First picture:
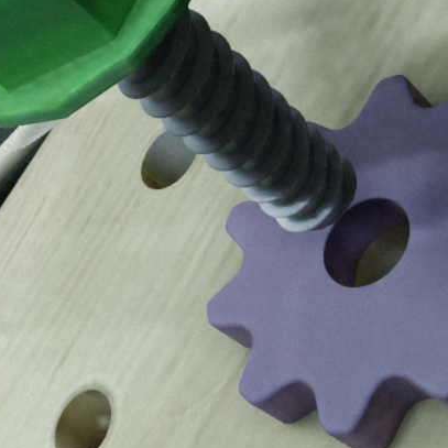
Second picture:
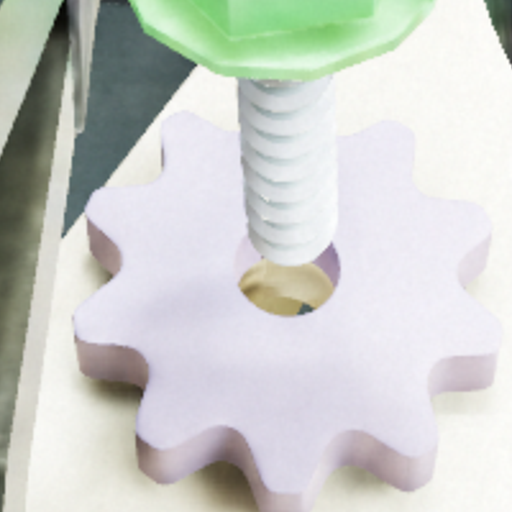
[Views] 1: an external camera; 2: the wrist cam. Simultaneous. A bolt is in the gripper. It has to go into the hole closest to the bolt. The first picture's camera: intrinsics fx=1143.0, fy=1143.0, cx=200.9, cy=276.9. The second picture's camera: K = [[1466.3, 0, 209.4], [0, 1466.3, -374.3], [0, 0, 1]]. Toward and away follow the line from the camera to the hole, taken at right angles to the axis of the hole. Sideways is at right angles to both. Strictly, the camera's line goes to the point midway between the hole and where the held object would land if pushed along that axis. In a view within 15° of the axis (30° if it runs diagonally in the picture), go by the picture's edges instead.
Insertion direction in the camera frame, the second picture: [0.01, 0.82, 0.57]
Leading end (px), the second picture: (291, 227)
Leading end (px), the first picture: (321, 193)
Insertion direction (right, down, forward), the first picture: [0.61, 0.42, 0.67]
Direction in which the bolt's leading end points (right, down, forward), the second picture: [0.05, 0.83, 0.56]
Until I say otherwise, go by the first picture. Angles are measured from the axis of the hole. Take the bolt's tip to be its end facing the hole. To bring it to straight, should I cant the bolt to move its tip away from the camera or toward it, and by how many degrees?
Tip toward the camera, 2°
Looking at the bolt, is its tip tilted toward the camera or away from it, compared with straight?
away
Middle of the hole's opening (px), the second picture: (286, 265)
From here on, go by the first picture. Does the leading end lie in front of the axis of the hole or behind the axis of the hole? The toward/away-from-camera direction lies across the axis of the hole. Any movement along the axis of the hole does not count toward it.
Behind
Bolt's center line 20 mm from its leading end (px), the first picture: (234, 113)
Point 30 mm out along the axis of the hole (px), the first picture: (232, 129)
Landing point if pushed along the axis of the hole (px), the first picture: (364, 230)
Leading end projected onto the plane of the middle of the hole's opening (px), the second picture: (289, 278)
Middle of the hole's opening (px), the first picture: (365, 241)
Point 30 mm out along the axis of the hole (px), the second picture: (291, 114)
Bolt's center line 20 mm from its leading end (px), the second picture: (287, 121)
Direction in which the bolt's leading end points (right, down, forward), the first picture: [0.58, 0.41, 0.70]
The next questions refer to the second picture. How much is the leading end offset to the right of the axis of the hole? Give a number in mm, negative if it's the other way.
0.4
